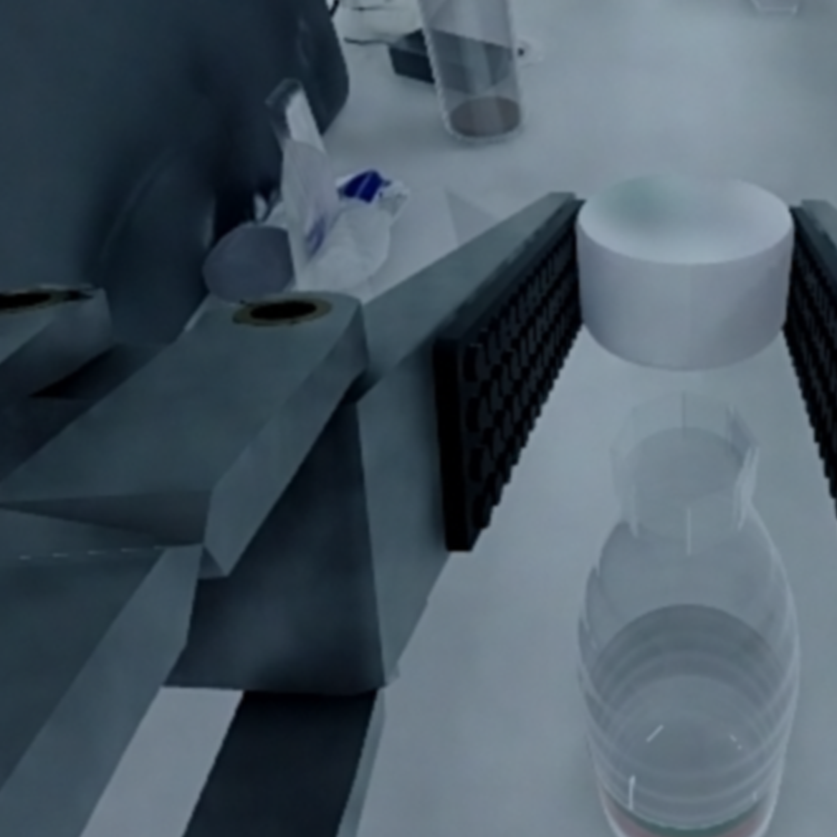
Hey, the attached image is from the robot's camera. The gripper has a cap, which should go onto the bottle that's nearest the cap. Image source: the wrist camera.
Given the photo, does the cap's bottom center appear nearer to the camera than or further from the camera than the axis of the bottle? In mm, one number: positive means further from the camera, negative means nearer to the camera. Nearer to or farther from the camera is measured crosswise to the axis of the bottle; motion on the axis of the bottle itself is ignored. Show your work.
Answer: Bottom at (683, 316), bottle at (683, 446)
Gap along the axis ≈ 30.5 mm
Pushed straight on, it lands at (682, 433)
Its miss has a component of 12.6 px further from the camera
Scale that way ≈ 4.24 px/mm
Offset = 12.6 / 4.24 = 3.0 mm
Answer: 3.0
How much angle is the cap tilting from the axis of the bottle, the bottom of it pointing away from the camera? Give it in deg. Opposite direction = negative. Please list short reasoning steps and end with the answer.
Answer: Bottom at (683, 316)
10 mm back along its center line: (684, 262)
If it were straight, that would be at (683, 269)
The difference has a component of 7.8 px further from the camera
At about 4.07 px/mm, that's 7.8 / 4.07 = 1.9 mm
Its top leans asin(1.9 / 10) = 11° that way, so its bottom points nearer to the camera
Answer: -11
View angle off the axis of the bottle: 37°
